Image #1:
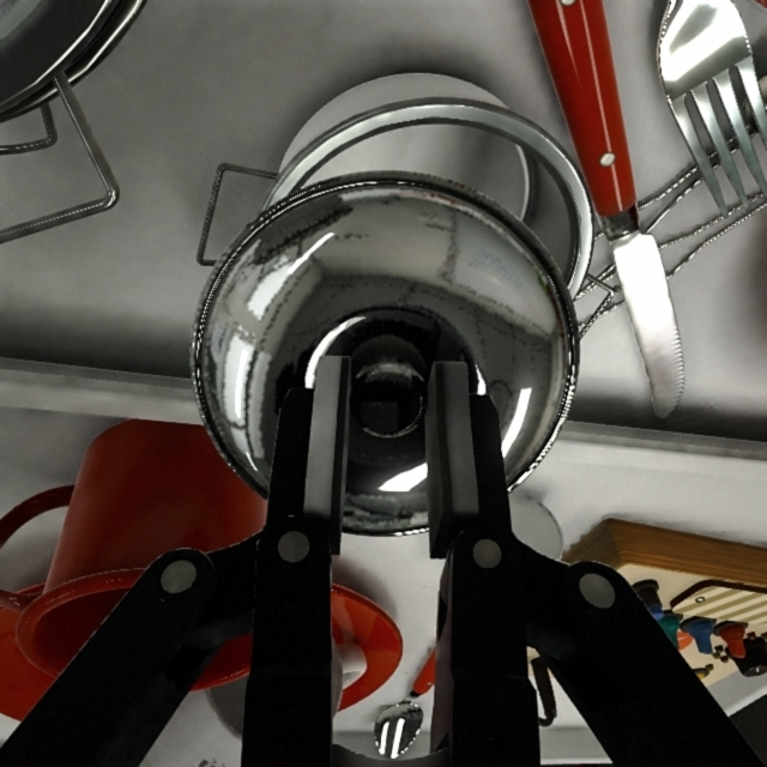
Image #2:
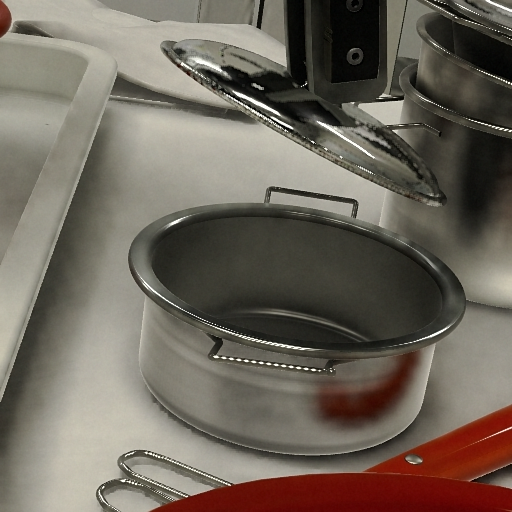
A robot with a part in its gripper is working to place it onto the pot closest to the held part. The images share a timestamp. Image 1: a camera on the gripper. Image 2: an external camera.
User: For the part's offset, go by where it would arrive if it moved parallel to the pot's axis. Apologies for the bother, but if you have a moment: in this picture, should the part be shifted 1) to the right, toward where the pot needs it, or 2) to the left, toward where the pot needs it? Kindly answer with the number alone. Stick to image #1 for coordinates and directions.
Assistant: 1
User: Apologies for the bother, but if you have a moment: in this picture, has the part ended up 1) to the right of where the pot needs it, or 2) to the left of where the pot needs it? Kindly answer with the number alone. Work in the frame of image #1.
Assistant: 2
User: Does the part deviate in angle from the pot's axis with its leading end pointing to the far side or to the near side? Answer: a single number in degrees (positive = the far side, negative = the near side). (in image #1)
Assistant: 23
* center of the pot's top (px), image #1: [424, 275]
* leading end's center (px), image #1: [386, 371]
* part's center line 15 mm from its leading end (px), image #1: [388, 395]
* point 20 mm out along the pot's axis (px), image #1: [435, 318]
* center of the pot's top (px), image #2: [298, 267]
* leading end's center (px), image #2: [302, 126]
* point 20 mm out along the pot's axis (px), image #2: [308, 205]
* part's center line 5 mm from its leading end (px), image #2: [310, 111]
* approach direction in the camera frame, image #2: [-0.14, 0.90, 0.41]
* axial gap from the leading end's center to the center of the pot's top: 38.5 mm
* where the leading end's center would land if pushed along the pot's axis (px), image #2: [283, 245]
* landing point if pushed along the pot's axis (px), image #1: [372, 279]
